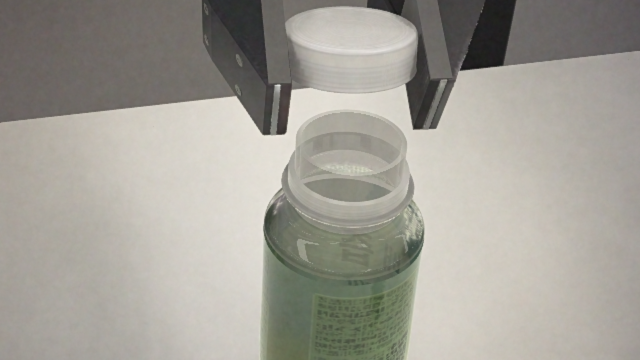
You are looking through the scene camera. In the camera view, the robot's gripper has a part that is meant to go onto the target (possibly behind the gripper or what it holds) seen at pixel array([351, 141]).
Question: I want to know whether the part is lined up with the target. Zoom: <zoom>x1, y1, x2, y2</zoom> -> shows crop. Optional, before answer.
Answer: <zoom>180, 0, 430, 250</zoom>
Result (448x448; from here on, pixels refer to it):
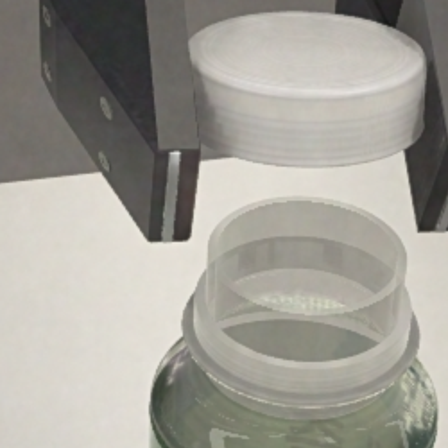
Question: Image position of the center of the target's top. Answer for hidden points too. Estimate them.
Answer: [307, 252]
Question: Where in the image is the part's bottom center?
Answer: [302, 119]
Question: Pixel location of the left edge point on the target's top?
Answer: [206, 244]
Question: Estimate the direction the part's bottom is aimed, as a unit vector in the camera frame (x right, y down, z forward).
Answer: [-0.02, 0.87, 0.49]
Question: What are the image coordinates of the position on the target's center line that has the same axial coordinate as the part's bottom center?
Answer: [319, 111]
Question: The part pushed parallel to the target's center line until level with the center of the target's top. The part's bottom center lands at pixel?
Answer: [290, 260]
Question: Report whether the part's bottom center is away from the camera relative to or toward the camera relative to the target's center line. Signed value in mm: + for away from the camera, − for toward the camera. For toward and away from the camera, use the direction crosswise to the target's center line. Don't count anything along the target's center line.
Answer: -2.7
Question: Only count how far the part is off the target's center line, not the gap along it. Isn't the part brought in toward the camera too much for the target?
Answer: Yes
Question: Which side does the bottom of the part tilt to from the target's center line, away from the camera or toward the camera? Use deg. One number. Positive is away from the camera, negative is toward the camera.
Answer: -9
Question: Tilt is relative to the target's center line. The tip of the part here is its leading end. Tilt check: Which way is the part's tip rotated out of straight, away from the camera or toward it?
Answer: The tip is rotated 9° toward the camera.
